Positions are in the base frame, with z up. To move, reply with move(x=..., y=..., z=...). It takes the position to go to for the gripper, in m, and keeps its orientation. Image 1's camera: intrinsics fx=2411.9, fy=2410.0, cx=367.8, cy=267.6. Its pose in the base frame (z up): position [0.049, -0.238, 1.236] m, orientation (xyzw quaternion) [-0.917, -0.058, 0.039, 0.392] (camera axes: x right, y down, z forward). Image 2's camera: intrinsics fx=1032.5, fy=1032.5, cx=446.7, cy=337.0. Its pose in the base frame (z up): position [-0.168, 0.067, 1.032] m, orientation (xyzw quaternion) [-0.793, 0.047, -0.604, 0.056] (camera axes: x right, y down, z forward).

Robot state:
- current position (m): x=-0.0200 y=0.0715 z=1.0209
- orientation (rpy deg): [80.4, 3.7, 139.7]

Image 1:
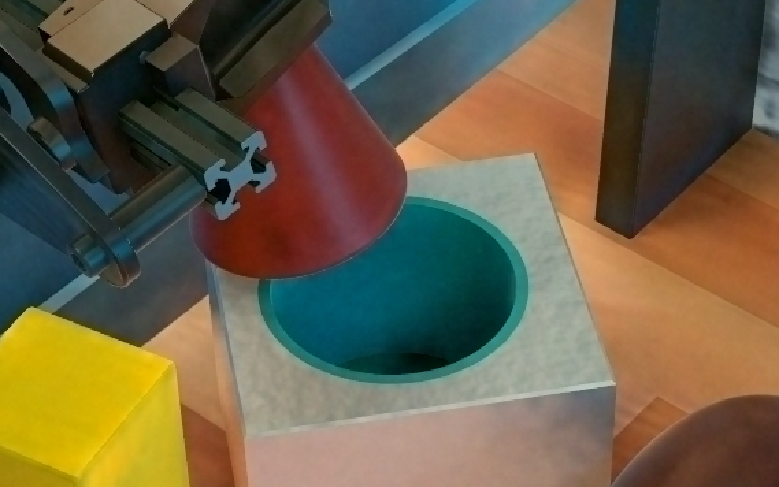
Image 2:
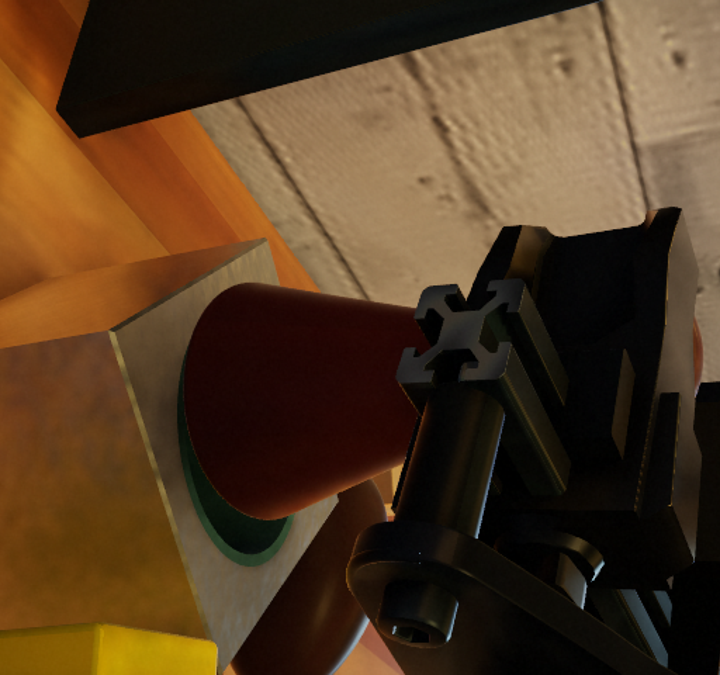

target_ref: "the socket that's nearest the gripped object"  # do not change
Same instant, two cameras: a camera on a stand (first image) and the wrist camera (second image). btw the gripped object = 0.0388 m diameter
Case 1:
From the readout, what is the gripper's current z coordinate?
1.0209 m
